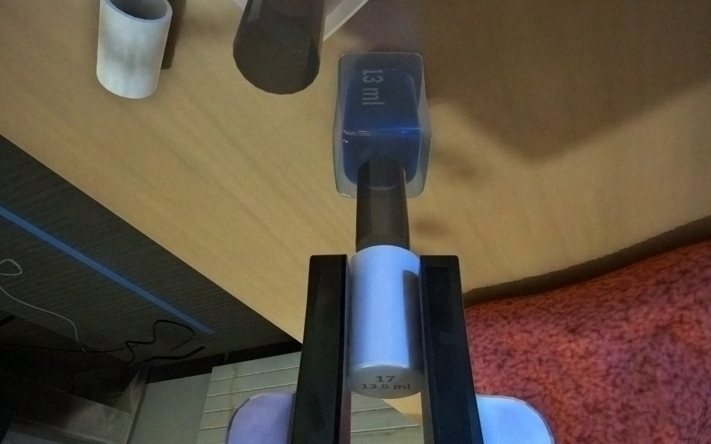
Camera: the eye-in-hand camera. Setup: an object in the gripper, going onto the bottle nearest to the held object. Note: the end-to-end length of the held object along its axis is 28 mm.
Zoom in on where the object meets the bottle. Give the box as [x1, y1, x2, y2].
[250, 164, 530, 444]
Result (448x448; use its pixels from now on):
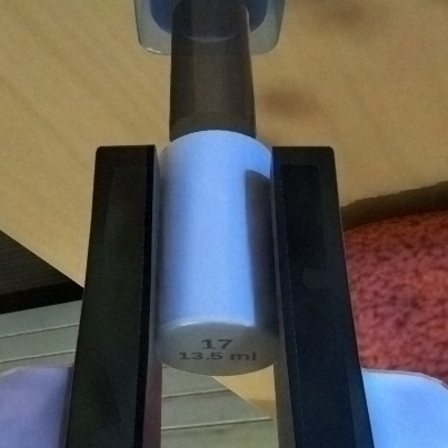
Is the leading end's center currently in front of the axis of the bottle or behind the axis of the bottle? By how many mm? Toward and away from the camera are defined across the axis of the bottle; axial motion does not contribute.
0 mm
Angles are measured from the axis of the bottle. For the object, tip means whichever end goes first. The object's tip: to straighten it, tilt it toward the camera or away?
Toward, by 5°.
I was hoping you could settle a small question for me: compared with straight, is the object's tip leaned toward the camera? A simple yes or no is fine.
No
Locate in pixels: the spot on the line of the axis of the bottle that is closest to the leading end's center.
(213, 168)
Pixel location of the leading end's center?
(214, 167)
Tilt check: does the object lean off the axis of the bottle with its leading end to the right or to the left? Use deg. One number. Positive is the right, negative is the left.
1
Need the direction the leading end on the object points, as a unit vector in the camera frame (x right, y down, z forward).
[0.03, -0.73, 0.69]
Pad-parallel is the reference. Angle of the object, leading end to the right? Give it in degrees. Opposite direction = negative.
0
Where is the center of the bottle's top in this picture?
(212, 137)
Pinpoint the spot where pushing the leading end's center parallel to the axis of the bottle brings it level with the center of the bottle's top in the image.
(214, 135)
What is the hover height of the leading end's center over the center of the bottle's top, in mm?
6
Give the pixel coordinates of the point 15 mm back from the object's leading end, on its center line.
(216, 258)
